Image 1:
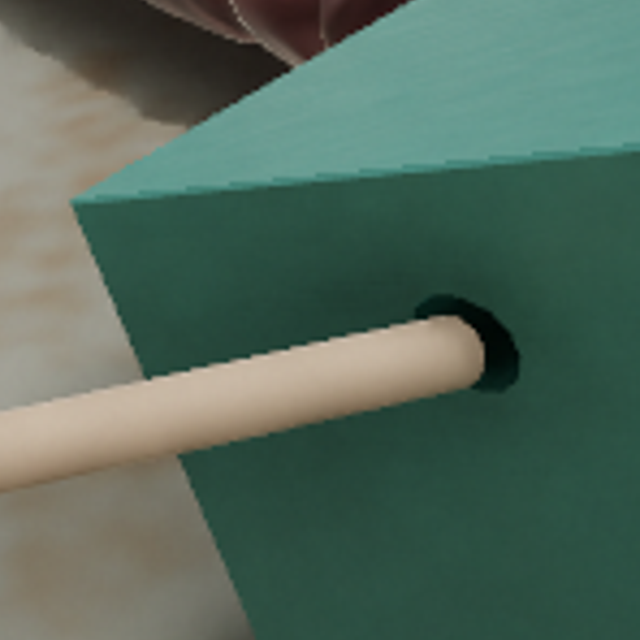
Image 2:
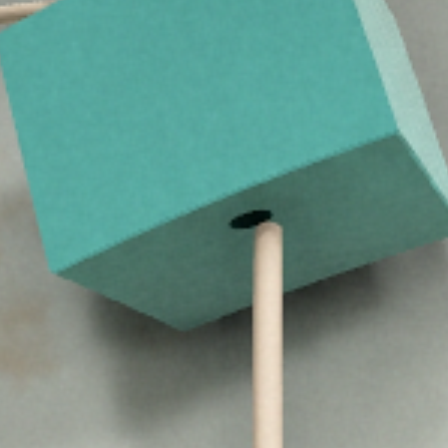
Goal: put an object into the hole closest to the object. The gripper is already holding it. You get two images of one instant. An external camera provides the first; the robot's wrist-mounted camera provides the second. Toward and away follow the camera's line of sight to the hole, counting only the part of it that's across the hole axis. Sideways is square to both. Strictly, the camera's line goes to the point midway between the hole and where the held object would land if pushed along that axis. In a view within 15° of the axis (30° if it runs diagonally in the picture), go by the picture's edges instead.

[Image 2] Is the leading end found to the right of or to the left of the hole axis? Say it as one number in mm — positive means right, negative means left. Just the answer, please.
2.2
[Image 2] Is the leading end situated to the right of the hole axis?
Yes
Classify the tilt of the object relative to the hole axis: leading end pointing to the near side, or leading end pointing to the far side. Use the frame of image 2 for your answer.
Far side
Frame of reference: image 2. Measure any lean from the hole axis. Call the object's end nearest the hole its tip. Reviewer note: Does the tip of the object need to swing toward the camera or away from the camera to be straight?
The tip needs to swing 12.4° toward the camera.
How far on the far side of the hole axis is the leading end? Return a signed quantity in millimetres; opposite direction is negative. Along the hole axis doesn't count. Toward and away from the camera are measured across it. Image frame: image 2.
-1.7
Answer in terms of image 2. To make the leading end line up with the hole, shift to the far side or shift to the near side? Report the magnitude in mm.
1.7 mm to the far side
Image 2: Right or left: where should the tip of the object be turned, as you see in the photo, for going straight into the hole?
left
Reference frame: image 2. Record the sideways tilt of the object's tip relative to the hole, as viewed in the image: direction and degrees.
Right, 11.6°
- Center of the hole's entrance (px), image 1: (465, 343)
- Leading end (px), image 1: (463, 349)
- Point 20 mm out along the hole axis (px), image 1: (236, 504)
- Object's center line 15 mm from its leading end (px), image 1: (242, 401)
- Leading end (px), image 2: (268, 227)
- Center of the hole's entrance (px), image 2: (251, 219)
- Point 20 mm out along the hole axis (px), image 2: (282, 329)
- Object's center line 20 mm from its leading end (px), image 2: (270, 333)
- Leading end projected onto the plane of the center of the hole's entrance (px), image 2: (263, 211)
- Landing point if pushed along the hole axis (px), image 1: (495, 326)
